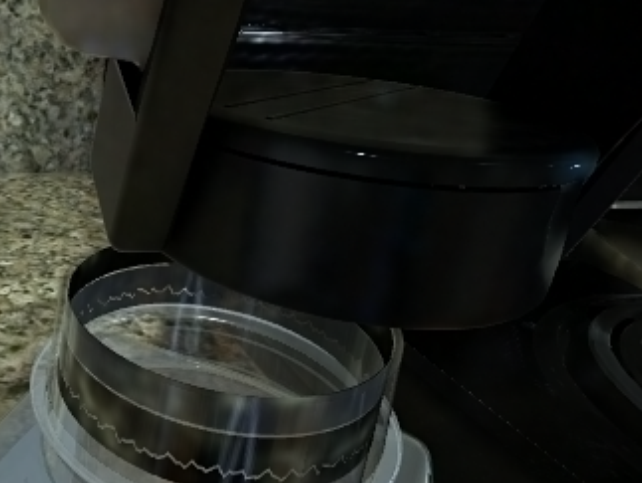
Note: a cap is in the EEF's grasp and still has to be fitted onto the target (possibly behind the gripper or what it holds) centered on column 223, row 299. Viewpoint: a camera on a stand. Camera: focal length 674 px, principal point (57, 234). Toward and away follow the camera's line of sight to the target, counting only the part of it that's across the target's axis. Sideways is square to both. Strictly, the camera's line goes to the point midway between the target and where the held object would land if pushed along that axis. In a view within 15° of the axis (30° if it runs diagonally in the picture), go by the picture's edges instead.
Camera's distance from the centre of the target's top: 10.2 cm
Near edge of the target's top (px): (192, 394)
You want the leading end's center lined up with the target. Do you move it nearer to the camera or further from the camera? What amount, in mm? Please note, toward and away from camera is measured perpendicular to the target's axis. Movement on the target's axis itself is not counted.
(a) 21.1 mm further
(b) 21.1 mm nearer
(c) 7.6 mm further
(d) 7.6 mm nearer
d
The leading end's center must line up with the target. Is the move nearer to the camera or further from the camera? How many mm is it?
Nearer, 7.6 mm
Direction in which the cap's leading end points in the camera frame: [-0.06, 0.92, 0.38]
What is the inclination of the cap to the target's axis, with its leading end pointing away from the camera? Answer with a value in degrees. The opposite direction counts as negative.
-1
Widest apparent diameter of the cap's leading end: 419 px
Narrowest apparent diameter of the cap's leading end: 133 px
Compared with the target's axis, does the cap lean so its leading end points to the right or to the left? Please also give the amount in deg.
0°
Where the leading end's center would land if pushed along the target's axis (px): (308, 294)
